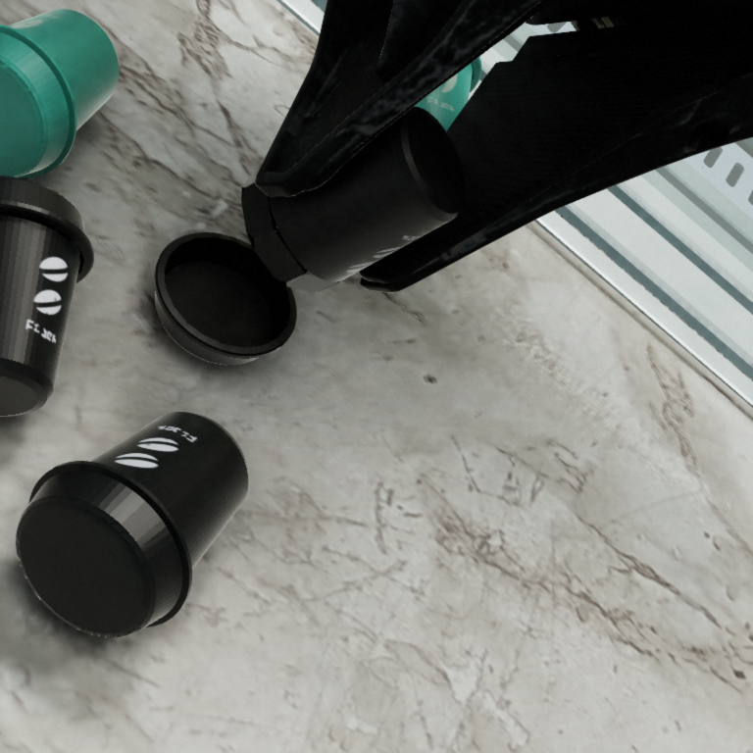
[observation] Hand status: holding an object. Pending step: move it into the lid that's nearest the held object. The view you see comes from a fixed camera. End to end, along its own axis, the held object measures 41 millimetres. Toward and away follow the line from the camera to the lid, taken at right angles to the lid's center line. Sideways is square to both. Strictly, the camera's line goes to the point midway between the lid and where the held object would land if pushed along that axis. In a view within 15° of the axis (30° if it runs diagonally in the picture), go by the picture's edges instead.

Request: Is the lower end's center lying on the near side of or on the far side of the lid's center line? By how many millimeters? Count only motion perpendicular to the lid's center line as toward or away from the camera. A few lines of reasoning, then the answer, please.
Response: Lower end at (286, 229), lid at (228, 291)
Gap along the axis ≈ 27.3 mm
Pushed straight in, it lands at (239, 299)
Its miss has a component of 1.2 px to the near side
Scale that way ≈ 3.0 px/mm
Offset = 1.2 / 3.0 = 0.4 mm
Final answer: 0.4 mm to the near side

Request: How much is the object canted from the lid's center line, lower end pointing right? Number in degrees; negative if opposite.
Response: -25

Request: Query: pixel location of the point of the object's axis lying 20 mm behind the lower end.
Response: (356, 196)

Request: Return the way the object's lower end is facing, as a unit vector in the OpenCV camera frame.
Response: [-0.79, 0.29, 0.54]

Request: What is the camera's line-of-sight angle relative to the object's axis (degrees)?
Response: 56

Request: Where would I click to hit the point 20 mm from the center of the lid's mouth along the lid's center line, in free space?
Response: (261, 239)
